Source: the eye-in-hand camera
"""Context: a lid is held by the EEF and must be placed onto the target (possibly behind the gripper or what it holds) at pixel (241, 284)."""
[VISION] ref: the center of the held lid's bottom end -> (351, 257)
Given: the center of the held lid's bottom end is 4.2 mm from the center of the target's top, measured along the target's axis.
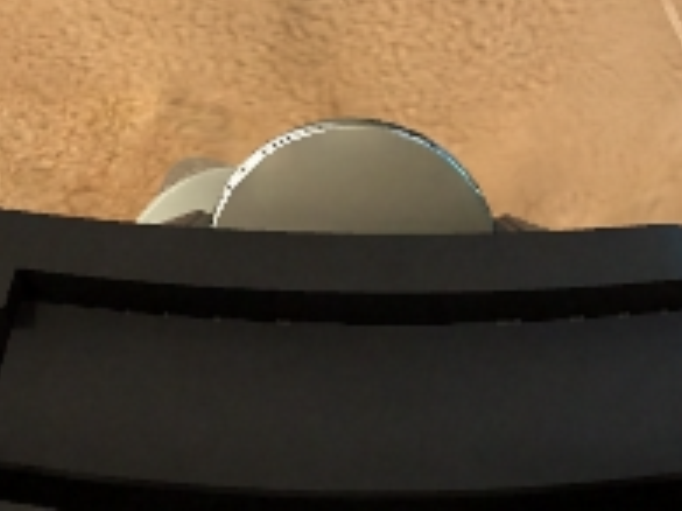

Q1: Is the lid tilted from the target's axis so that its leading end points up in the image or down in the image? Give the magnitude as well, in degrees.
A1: Hard to tell from this view: somewhere between 33° up and 0°. A closer look or another angle would help.
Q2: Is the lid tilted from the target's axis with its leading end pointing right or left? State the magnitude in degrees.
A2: Unclear from this view: probably between 22° left and 11° right. A closer look or another angle would help.
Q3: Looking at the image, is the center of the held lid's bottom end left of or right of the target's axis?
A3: Right
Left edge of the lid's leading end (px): (205, 253)
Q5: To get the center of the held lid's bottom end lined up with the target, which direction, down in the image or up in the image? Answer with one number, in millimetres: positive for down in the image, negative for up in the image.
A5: 4.4
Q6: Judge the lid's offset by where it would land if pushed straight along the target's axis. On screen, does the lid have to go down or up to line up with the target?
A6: Down
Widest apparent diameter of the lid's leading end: 292 px
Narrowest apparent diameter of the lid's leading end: 274 px
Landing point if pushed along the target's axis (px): (351, 259)
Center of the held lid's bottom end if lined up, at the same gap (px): (239, 283)
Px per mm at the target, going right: 6.5
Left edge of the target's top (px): (115, 276)
